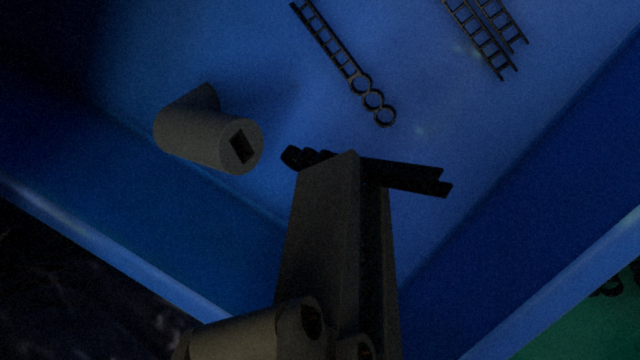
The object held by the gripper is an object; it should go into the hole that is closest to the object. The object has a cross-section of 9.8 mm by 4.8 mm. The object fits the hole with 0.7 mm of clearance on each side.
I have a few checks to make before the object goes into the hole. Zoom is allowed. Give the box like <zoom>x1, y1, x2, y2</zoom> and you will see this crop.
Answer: <zoom>210, 90, 340, 220</zoom>
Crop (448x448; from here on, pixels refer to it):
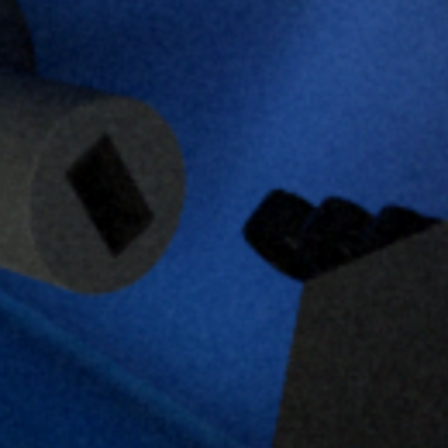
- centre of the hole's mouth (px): (110, 196)
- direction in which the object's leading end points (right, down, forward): [-0.65, -0.13, 0.75]
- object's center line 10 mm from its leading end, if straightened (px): (333, 251)

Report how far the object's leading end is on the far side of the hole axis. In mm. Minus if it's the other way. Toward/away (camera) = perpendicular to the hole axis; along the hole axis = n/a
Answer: +4.4

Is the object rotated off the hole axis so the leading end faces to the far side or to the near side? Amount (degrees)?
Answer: 9° to the far side

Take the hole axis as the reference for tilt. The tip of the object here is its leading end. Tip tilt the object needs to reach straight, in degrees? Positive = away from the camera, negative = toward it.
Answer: -9°

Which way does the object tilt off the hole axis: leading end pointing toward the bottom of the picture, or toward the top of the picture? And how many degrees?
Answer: 4° down
